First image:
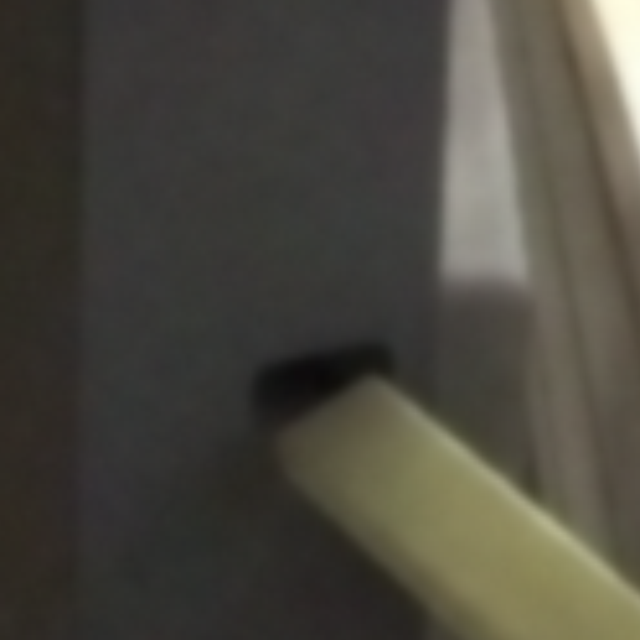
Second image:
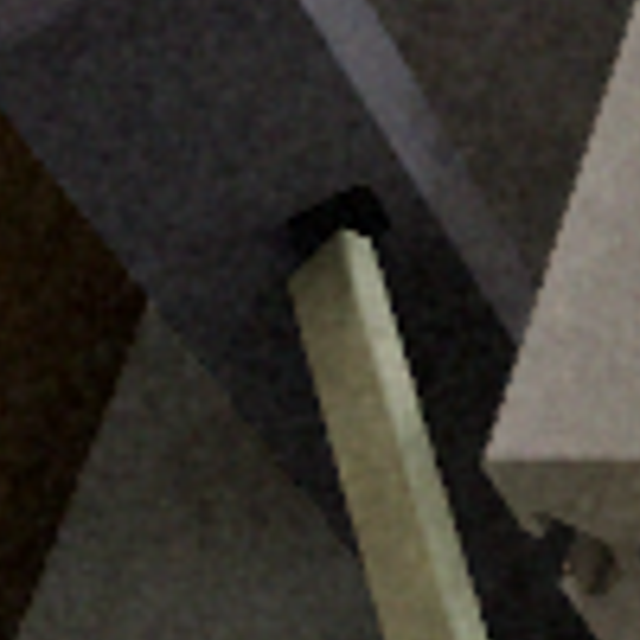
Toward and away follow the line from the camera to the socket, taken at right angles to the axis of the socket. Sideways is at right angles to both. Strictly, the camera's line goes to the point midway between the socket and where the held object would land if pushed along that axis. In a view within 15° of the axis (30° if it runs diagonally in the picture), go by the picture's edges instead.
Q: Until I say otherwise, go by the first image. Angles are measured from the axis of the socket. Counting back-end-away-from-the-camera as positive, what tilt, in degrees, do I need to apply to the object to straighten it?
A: -4 degrees
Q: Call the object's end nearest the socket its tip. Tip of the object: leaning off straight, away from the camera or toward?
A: Toward
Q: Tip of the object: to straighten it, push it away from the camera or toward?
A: Away
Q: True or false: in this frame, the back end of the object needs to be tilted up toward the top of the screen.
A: True
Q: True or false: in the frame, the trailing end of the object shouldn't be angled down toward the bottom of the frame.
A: True
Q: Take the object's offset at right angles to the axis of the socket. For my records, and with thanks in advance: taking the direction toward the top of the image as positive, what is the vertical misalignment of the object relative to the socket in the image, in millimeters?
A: -1 mm
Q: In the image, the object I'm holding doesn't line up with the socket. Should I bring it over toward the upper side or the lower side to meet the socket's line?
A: upper
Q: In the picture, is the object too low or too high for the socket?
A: It's too low in the picture.
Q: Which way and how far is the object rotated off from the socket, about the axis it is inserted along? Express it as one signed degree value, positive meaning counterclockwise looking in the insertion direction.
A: +24°
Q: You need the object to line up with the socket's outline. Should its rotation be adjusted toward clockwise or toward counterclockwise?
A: It should be adjusted toward clockwise.
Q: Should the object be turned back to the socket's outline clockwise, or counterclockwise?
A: clockwise
